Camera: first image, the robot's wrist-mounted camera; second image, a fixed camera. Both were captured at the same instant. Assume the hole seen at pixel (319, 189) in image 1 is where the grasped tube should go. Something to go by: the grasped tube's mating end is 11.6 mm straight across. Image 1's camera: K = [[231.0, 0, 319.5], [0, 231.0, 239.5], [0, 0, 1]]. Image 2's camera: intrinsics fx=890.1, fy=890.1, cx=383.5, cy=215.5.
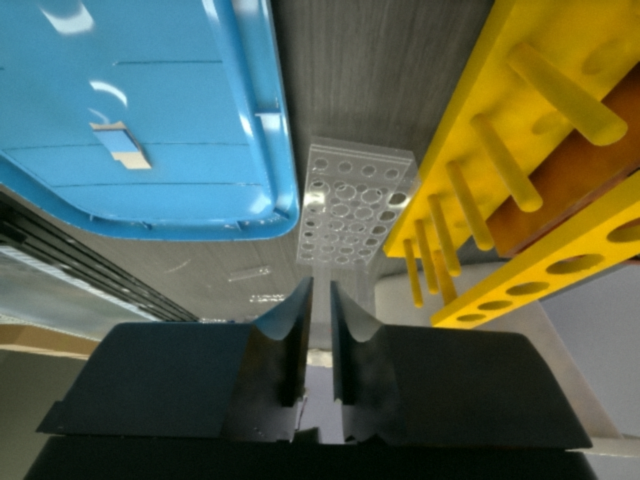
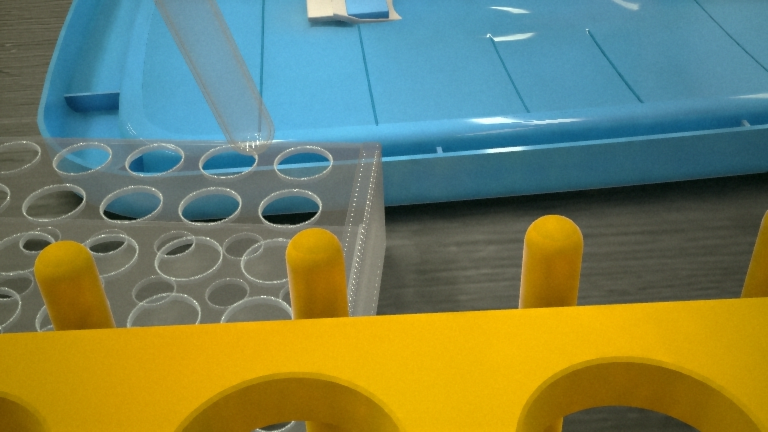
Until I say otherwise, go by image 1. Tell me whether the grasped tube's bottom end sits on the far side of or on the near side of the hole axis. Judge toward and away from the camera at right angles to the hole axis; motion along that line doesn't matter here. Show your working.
Image 1: leading end at (322, 205), hole at (319, 189)
Image 2: leading end at (259, 150), hole at (303, 161)
Let g be the gap along the axis, d the offset away from image 1's camera, and s the offset to the right in image 1
s ≈ 2.9 mm
In image 1 it looks 11.2 mm out along the axis: 0.69 g + 0.72 d - 0.01 s = 11.2
In image 2 it looks -10.1 mm across the axis (right is positive): -0.99 d - 0.11 s = -10.1
Solving: g = 6.0 mm, d = 9.9 mm
Answer: far side
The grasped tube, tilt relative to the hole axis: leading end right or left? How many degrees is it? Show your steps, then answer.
Leading end at (322, 205)
50 mm back along its center line: (321, 275)
If it were straight, that would be at (320, 268)
The difference has a component of 1.9 px right
At about 1.61 px/mm, that's 1.9 / 1.61 = 1.2 mm
Its back end leans asin(1.2 / 50) = 1° that way, so its leading end points left
Answer: left, 1 degree
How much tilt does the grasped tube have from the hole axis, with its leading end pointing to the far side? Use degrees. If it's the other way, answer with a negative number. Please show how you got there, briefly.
If it were straight, the grasped tube would be seen about 48° from end-on
It's seen about 63° from end-on
Its back end leans 63 - 48 = 15° to the far side, so its leading end points to the near side
Answer: -15
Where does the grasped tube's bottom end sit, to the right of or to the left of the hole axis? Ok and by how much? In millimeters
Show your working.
Leading end at (322, 205), hole at (319, 189)
Gap along the axis ≈ 5.9 mm
Pushed straight in, it lands at (323, 199)
Its miss has a component of 4.1 px right
Scale that way ≈ 1.41 px/mm
Offset = 4.1 / 1.41 = 2.9 mm
Answer: right, 2.9 mm
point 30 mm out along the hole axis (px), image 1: (317, 223)
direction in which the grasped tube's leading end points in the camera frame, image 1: [0.02, -0.95, 0.32]
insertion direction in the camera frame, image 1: [0.04, -0.83, 0.56]
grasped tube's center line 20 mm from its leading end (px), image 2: (225, 81)
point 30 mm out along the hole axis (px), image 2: (290, 51)
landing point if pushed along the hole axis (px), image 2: (262, 170)
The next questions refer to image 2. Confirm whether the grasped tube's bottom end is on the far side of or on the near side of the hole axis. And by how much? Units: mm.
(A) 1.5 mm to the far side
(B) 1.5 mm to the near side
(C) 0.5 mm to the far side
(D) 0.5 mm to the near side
B
